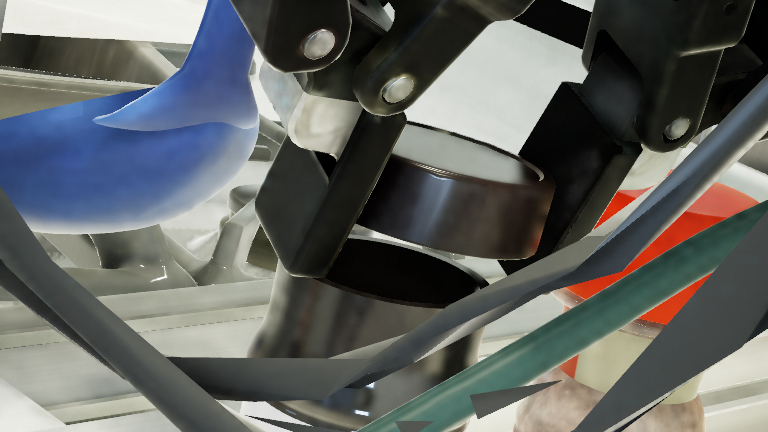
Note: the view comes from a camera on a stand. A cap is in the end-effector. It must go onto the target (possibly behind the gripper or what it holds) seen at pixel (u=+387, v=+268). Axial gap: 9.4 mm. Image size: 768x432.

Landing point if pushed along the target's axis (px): [409, 265]

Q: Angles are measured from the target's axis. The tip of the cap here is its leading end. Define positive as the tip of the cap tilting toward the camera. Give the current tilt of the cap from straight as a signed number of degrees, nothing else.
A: 2

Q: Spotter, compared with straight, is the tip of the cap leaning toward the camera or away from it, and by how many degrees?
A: Toward the camera, 2°
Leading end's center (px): [419, 218]

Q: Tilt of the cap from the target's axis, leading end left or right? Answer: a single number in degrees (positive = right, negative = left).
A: -4
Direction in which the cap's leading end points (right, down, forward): [-0.26, 0.94, 0.22]
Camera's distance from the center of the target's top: 33.7 cm
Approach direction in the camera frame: [-0.20, 0.95, 0.26]
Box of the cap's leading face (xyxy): [303, 178, 536, 260]
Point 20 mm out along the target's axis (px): [409, 165]
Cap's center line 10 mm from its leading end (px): [434, 167]

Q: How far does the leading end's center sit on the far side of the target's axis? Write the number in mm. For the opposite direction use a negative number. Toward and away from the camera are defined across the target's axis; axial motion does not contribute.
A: +5

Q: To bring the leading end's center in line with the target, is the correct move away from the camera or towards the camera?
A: Towards
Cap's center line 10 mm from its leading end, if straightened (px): [430, 166]
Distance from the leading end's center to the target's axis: 6 mm
